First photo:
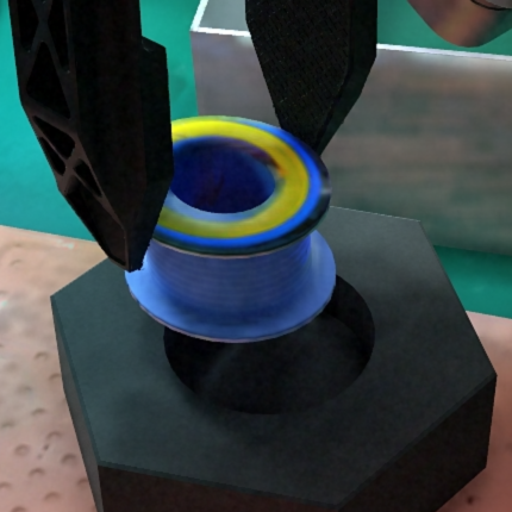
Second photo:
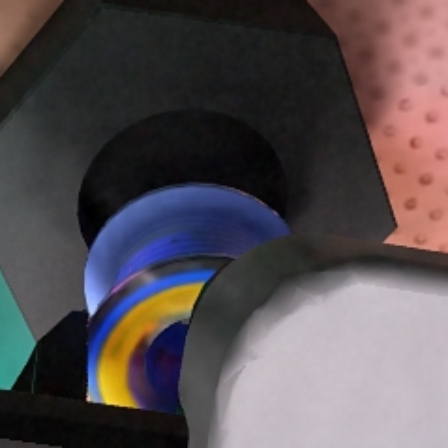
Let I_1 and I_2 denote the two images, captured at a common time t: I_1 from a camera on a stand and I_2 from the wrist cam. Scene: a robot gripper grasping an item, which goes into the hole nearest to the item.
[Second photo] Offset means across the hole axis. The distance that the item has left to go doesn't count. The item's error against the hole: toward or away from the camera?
Away
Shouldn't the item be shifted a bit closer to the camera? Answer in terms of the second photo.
Yes
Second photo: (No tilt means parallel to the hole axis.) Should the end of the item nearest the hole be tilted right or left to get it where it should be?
left
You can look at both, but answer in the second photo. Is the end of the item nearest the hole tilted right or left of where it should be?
right
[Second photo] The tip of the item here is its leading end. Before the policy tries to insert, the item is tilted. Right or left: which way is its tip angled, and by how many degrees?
Right, 7 degrees
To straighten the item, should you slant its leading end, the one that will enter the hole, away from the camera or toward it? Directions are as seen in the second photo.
toward
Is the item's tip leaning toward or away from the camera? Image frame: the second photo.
It's leaning away from the camera.
